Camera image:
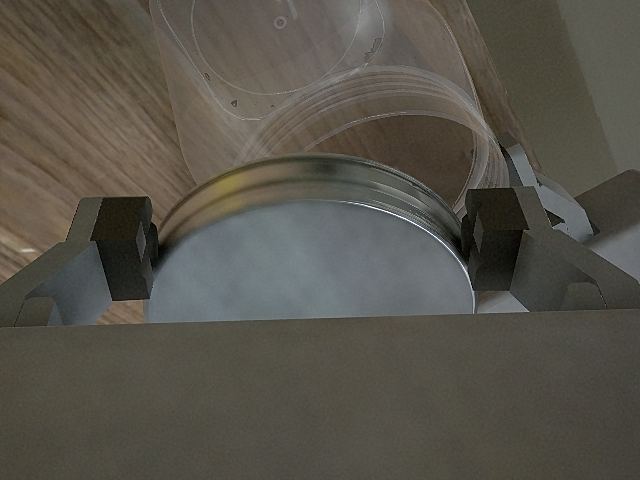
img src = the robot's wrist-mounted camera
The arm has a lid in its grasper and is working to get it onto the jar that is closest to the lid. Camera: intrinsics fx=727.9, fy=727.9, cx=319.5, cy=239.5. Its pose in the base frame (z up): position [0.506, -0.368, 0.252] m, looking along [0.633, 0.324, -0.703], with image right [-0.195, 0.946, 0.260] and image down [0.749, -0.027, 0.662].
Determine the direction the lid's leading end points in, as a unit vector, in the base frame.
[-0.06, 0.23, -0.97]
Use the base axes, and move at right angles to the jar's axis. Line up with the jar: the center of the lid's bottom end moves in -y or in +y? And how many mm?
+y, 21.8 mm
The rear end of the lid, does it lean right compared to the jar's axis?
No
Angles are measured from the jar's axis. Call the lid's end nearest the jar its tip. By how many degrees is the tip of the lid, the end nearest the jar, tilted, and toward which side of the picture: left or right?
13° to the right
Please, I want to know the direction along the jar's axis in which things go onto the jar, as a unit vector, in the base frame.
[0.00, 0.00, -1.00]
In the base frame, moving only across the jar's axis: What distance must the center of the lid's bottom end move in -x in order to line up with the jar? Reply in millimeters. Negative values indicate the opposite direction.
7.8
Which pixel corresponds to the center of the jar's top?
[381, 228]
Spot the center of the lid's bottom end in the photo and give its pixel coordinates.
[310, 279]
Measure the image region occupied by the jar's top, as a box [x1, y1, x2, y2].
[244, 109, 510, 322]
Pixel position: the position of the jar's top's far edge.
[409, 308]
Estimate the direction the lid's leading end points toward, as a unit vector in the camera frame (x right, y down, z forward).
[-0.02, -0.69, 0.72]
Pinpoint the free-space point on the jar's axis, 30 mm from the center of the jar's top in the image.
[420, 307]
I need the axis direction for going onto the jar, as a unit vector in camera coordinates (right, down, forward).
[-0.26, -0.66, 0.70]
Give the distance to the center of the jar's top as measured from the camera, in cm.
20.1 cm
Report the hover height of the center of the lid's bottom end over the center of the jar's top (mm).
10.6 mm
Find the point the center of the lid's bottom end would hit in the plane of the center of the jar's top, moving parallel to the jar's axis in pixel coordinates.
[300, 251]
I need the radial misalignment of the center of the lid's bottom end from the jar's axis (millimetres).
23.1 mm
